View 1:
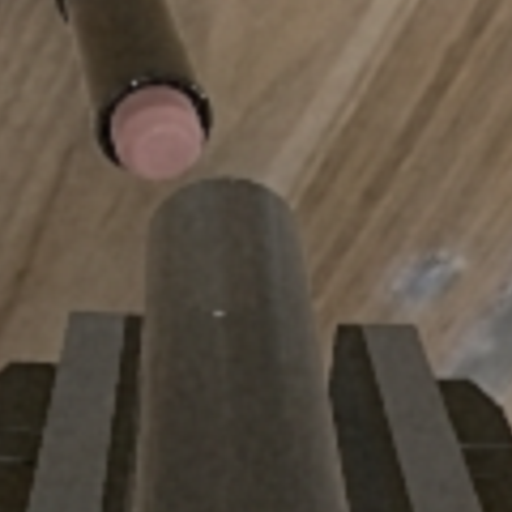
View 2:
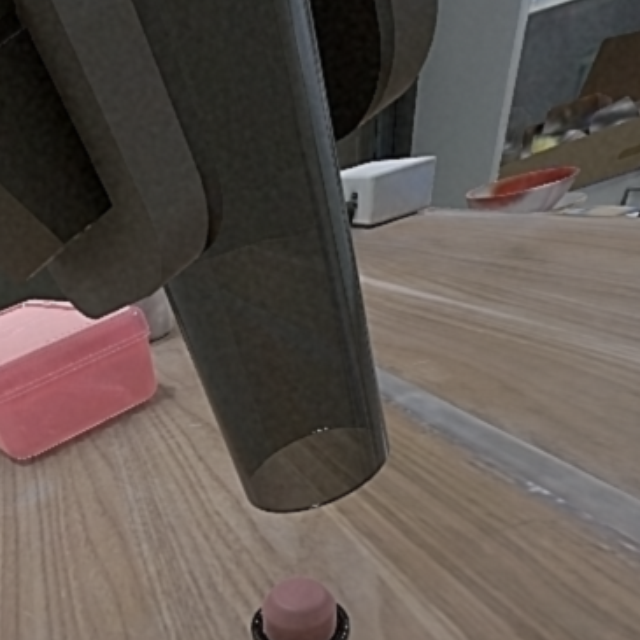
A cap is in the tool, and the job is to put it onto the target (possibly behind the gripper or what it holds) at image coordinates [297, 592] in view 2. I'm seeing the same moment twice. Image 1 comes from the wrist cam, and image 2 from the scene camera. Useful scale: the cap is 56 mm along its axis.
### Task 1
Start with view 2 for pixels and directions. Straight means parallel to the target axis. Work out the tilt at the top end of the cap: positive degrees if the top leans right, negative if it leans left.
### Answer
-13°
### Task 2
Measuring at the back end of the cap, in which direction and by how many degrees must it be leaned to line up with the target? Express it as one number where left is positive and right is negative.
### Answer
-13°
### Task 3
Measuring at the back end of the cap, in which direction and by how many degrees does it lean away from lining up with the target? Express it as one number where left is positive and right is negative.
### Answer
+13°
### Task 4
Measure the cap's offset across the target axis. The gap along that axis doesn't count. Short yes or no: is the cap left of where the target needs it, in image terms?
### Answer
No
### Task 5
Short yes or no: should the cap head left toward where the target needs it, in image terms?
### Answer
Yes
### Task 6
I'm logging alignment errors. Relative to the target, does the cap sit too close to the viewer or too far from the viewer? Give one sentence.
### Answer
It sits too far from the viewer.
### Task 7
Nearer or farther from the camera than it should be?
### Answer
farther
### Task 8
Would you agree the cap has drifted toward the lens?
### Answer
No
